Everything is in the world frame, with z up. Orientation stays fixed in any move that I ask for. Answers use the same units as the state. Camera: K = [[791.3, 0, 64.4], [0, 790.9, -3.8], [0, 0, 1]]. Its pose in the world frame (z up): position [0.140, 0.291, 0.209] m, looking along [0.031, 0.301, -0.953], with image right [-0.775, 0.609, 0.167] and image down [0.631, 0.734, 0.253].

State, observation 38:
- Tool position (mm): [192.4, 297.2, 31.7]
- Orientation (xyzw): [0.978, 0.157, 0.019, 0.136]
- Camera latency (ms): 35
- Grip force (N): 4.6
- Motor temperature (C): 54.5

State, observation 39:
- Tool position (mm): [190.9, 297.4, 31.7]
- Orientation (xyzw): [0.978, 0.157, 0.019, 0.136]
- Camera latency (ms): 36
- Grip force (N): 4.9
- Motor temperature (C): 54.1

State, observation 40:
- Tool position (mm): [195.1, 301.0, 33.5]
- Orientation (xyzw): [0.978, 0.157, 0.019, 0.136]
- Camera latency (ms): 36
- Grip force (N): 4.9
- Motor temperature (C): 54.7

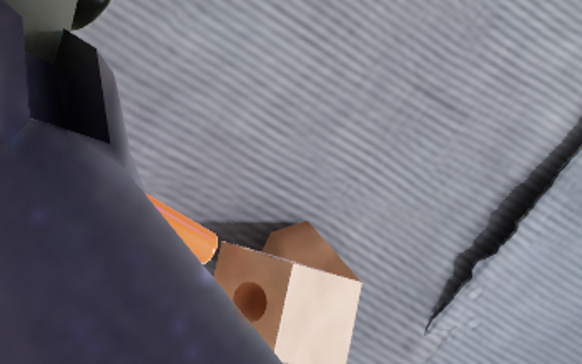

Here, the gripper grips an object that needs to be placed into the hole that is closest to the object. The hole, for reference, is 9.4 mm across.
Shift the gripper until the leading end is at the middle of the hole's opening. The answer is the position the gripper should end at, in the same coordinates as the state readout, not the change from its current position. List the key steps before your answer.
Now at [195.1, 301.0, 33.5]
Move by [0.5, 18.5, 1.8]
x: 195.1 + 0.5 = 195.6
y: 301.0 + 18.5 = 319.5
z: 33.5 + 1.8 = 35.3
Answer: [195.6, 319.5, 35.3]

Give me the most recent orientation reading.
[0.978, 0.157, 0.019, 0.136]

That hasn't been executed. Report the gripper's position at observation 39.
[190.9, 297.4, 31.7]

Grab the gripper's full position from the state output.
[195.1, 301.0, 33.5]
